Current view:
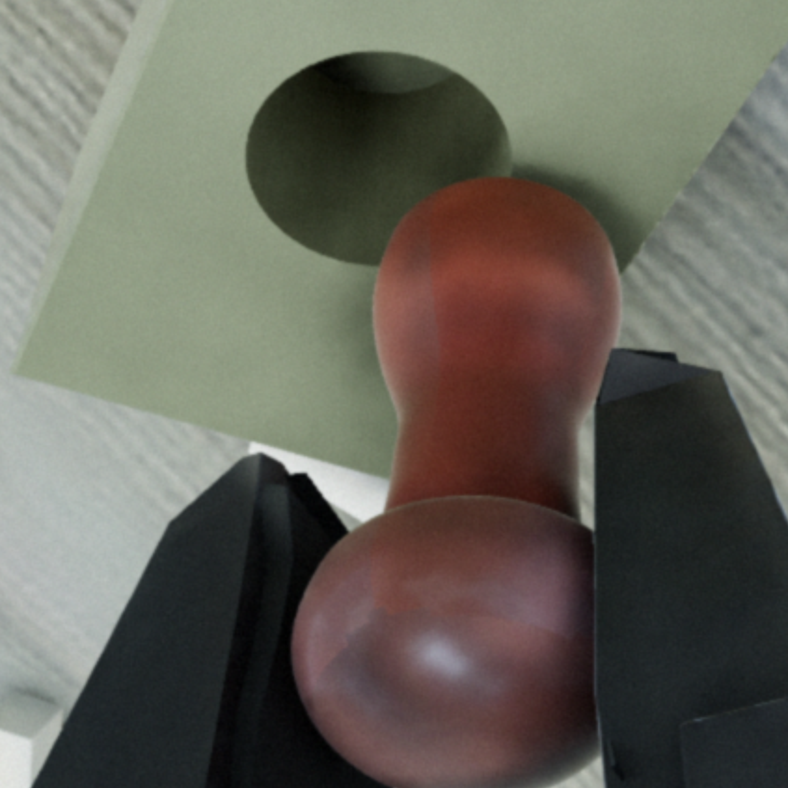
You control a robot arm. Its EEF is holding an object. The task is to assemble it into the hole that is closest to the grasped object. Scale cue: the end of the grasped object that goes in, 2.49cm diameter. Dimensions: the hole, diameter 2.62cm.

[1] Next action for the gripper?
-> Tilt the object's tail end 5° right, pivoting on its leading end. Shift the object 12 mm left and 12 mm to the near side. Then guide it straight in.
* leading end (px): (501, 265)
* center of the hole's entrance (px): (380, 164)
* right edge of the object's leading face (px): (616, 268)
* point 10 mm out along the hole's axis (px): (378, 226)
